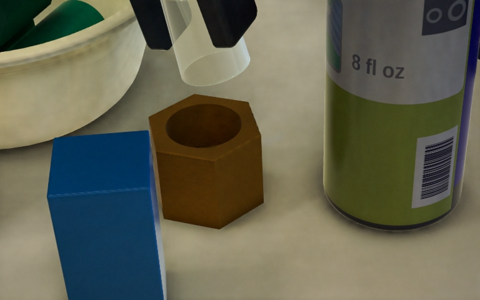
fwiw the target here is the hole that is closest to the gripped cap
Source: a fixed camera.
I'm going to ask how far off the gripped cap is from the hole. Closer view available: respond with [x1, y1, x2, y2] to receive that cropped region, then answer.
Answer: [80, 0, 350, 270]
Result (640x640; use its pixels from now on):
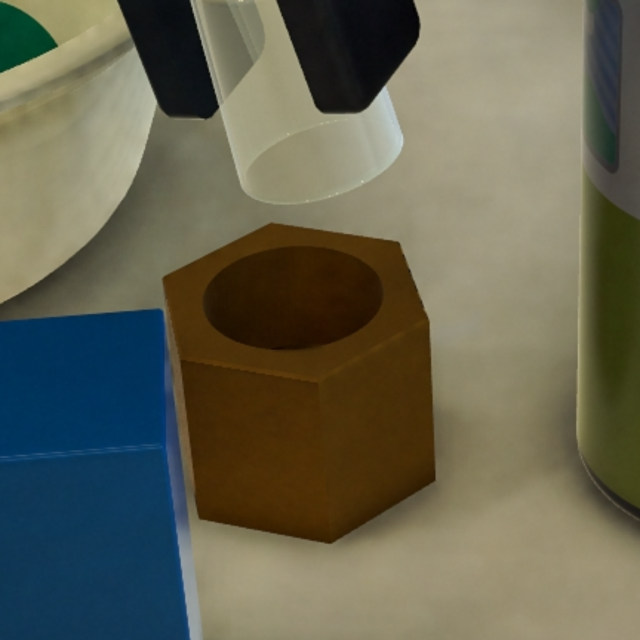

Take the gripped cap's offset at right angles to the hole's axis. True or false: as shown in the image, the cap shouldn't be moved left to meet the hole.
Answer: False

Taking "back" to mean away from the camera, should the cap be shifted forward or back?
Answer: back

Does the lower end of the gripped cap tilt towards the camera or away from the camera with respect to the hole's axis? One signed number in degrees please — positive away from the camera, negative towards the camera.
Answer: -5

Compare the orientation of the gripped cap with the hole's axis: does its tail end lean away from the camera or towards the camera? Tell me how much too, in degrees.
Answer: Away, 5°

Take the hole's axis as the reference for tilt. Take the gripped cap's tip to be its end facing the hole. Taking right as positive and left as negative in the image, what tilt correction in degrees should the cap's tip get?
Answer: -12°

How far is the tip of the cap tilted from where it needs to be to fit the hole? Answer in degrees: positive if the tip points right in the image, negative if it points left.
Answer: +12°

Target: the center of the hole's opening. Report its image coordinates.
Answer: (293,296)

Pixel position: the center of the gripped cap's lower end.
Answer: (321,160)

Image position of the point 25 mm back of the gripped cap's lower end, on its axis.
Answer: (274,5)

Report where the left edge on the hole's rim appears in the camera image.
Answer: (202,303)

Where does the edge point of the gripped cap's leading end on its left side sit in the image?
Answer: (240,181)

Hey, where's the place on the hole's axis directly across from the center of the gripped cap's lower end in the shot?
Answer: (281,154)

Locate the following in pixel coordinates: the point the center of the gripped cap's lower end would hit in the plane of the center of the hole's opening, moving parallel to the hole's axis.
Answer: (331,303)
